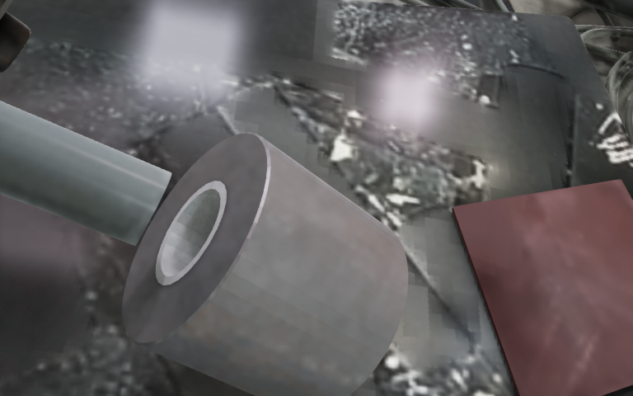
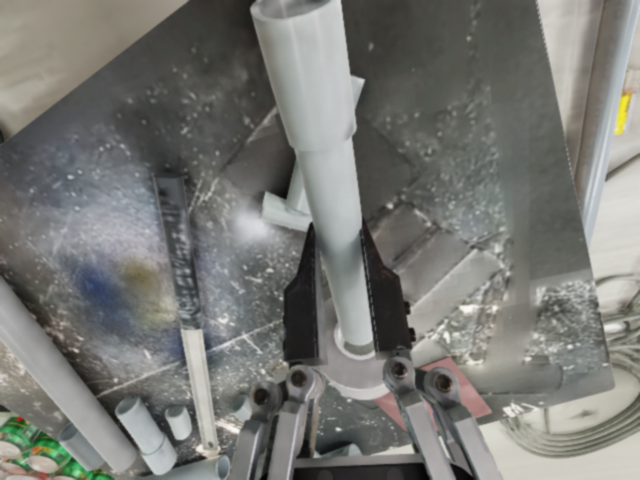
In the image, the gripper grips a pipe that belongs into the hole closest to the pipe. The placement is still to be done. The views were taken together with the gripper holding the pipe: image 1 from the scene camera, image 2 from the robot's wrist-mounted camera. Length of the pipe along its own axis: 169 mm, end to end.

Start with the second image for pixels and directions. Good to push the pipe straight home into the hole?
Not yet. Swing the pipe's rear end 15° to the near side, pivoting on its leading end. Then guide it straight in.

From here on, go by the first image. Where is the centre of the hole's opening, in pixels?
x=189, y=231

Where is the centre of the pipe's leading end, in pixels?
x=155, y=210

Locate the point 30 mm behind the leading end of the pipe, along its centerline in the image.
x=41, y=165

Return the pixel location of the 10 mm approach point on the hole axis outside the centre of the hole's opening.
x=159, y=214

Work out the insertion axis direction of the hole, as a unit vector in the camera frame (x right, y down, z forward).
[0.71, 0.49, 0.51]

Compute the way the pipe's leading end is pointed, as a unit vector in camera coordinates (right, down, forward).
[0.87, 0.38, 0.32]

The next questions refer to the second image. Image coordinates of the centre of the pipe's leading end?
x=358, y=330

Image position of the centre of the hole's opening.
x=358, y=334

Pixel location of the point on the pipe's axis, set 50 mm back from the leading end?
x=347, y=279

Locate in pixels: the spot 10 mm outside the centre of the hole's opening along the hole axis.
x=357, y=330

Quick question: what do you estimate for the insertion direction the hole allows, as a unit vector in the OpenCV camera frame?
[0.15, 0.52, 0.84]

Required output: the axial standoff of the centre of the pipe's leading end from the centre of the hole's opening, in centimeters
1.17 cm

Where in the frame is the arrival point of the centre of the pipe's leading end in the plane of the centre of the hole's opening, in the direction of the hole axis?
x=359, y=336

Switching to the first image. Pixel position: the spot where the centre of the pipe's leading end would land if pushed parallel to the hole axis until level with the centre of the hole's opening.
x=191, y=230
